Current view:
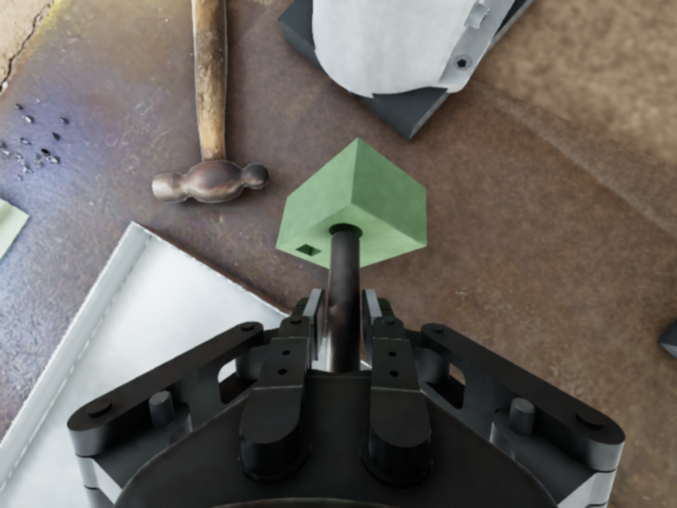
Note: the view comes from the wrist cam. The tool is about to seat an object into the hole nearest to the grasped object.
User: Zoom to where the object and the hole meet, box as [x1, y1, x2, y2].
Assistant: [300, 200, 460, 360]
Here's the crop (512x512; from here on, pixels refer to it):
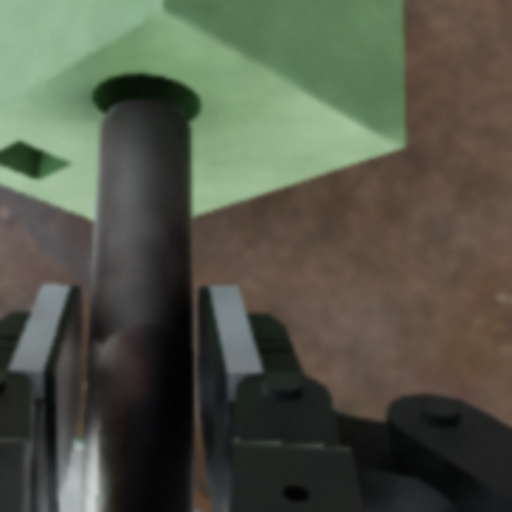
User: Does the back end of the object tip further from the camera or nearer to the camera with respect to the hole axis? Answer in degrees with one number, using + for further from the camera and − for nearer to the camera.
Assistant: 1
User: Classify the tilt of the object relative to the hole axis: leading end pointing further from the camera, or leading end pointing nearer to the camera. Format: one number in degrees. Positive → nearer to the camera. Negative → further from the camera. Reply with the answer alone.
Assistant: 1
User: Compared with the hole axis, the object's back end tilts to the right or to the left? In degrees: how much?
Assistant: right, 5°
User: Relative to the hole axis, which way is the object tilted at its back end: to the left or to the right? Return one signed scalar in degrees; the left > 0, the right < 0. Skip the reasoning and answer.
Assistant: -5
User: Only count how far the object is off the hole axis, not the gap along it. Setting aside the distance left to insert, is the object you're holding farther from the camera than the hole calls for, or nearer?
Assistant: Farther
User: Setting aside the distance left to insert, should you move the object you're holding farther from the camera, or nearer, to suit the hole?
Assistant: Nearer
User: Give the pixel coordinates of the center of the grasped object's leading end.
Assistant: [145, 116]
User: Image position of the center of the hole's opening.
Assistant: [146, 102]
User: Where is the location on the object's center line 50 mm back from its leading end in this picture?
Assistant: [139, 377]
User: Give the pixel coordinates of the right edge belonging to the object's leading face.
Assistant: [187, 118]
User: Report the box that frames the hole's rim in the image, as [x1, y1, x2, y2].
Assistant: [92, 74, 201, 128]
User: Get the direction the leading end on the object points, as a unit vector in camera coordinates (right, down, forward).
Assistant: [0.03, -0.92, 0.40]
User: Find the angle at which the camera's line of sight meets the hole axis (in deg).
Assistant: 61°
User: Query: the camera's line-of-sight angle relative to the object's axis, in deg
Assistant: 63°
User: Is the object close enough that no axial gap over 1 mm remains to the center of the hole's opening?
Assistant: yes
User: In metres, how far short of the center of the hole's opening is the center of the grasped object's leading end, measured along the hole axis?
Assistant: 0.001 m
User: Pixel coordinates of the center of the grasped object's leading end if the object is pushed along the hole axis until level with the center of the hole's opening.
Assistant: [146, 112]
